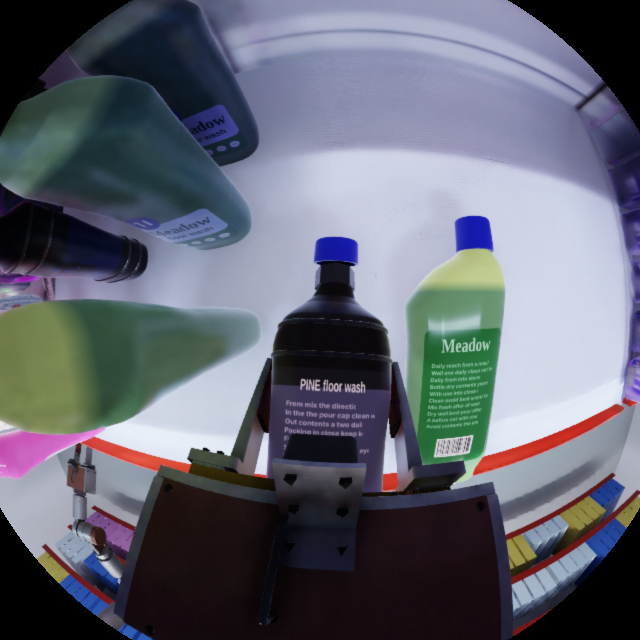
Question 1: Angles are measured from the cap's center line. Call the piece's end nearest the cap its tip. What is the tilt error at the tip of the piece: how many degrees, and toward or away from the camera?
22.8° away from the camera
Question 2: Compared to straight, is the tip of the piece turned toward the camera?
No
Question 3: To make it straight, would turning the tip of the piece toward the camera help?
Yes
